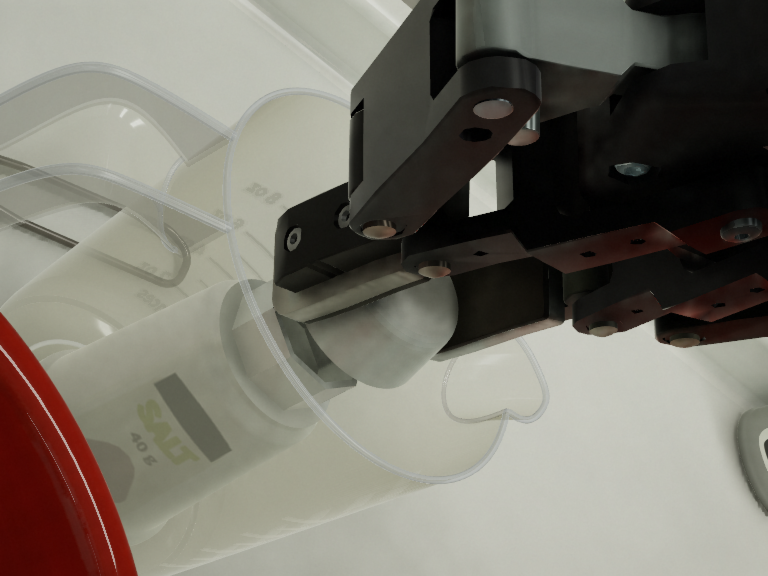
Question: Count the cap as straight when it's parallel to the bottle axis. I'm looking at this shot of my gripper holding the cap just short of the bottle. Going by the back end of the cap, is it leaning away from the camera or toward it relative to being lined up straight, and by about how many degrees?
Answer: Toward the camera, 2.9°

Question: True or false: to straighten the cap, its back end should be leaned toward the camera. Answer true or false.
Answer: false

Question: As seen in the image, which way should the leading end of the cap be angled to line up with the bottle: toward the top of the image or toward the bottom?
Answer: top

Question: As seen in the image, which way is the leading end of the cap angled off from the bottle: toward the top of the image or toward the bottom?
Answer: bottom

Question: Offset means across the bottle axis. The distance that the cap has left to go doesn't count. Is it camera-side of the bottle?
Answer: No.

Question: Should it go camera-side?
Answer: Yes.

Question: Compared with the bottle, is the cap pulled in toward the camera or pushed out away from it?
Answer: Pushed out
